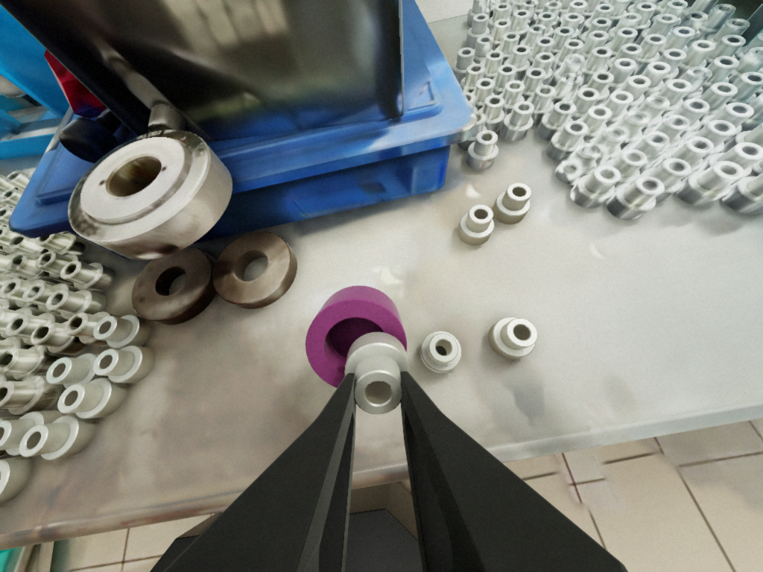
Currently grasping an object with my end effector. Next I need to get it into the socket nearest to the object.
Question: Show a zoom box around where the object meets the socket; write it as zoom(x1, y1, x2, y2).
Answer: zoom(290, 270, 450, 430)
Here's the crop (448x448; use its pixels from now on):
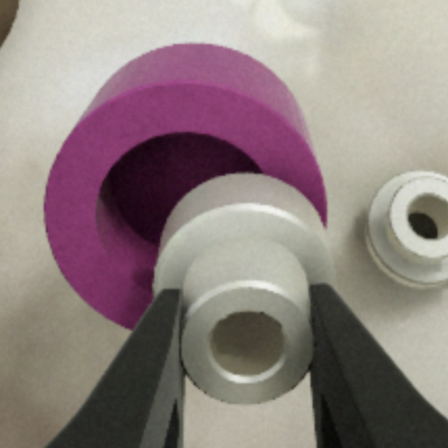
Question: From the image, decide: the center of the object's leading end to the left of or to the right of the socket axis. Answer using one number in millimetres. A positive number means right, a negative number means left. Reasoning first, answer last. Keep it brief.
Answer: Leading end at (243, 251), socket at (186, 217)
Gap along the axis ≈ 2.0 mm
Pushed straight in, it lands at (243, 245)
Its miss has a component of 59.0 px right
Scale that way ≈ 5.62 px/mm
Offset = 59.0 / 5.62 = 10.5 mm
Answer: 10.5
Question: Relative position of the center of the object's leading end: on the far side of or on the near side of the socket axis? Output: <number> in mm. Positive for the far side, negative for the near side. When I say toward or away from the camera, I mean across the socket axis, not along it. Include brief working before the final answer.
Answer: Leading end at (243, 251), socket at (186, 217)
Gap along the axis ≈ 2.0 mm
Pushed straight in, it lands at (243, 245)
Its miss has a component of 24.3 px to the far side
Scale that way ≈ 5.16 px/mm
Offset = 24.3 / 5.16 = 4.7 mm
Answer: 4.7
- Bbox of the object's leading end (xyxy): [160, 173, 326, 324]
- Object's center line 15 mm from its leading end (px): (245, 300)
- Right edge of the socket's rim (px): (276, 222)
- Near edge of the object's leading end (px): (249, 172)
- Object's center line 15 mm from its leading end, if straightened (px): (244, 301)
